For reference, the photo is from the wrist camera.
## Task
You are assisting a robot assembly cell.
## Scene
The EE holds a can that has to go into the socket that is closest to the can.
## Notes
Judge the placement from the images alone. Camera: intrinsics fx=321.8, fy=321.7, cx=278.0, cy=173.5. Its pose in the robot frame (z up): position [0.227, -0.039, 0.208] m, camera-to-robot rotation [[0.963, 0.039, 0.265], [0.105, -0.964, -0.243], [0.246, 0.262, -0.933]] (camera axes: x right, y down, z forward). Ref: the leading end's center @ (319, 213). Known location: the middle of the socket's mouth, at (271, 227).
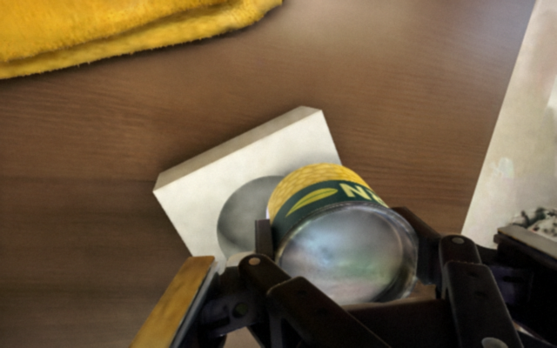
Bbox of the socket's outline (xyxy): [216, 175, 321, 275]
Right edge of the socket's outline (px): (321, 221)
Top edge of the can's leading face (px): (322, 162)
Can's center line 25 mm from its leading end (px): (329, 235)
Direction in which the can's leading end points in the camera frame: [-0.09, -0.34, 0.94]
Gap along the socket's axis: 6.2 mm
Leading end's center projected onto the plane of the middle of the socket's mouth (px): (315, 209)
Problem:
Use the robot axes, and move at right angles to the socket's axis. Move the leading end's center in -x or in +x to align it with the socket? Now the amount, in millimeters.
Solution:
-x, 26.7 mm
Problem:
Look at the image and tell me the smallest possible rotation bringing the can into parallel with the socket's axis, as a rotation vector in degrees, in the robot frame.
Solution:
[-5, 8, 0]
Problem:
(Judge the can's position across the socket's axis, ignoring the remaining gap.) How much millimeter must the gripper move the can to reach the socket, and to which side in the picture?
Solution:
27.8 mm to the left
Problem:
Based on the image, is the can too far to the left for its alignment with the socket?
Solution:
No
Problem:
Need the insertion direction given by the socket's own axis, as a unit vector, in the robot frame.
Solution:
[0.00, 0.00, -1.00]
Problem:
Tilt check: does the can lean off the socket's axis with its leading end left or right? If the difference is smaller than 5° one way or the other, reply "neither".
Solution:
Right
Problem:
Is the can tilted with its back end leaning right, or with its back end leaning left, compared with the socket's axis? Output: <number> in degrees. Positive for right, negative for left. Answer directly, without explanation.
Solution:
-9
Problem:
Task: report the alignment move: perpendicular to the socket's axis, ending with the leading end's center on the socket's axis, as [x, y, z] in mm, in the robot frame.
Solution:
[-26.7, -11.4, 0.0]
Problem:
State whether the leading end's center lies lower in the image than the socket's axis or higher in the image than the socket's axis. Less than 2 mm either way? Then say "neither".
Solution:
Higher
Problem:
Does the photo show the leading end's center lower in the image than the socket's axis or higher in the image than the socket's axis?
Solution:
Higher
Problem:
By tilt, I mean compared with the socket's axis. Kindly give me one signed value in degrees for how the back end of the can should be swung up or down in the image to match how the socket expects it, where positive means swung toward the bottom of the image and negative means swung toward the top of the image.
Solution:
-4°
